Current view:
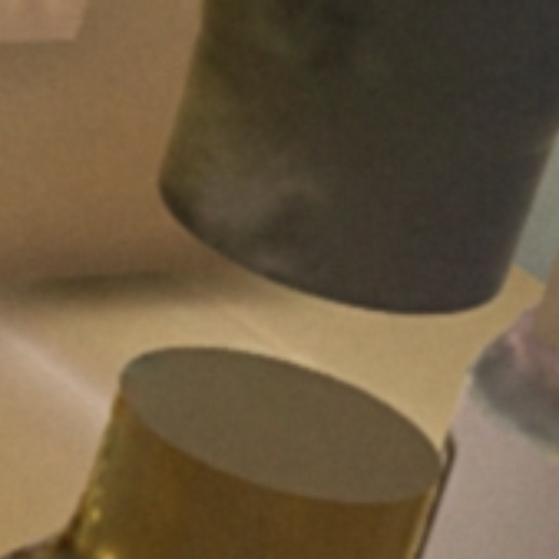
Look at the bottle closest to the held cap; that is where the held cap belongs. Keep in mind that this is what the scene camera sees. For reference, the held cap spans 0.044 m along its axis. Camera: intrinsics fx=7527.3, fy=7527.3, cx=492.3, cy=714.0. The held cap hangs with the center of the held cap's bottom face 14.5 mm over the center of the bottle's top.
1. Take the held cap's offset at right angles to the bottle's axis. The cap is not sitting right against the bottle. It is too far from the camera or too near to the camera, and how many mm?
Too far from the camera, by 2.9 mm.
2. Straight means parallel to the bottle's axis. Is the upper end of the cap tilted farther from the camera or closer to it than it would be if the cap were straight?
closer
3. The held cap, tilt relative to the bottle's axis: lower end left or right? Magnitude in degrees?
0°
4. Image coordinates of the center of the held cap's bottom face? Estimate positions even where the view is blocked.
x=330, y=231
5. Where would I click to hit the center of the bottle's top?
x=281, y=424
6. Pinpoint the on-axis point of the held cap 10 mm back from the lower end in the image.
x=369, y=110
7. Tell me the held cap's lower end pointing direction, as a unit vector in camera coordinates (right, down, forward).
[-0.29, 0.86, 0.43]
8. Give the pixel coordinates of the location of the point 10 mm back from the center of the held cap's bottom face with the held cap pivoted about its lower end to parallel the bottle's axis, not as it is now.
x=369, y=108
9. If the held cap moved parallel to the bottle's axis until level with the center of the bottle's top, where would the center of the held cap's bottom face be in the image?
x=274, y=406
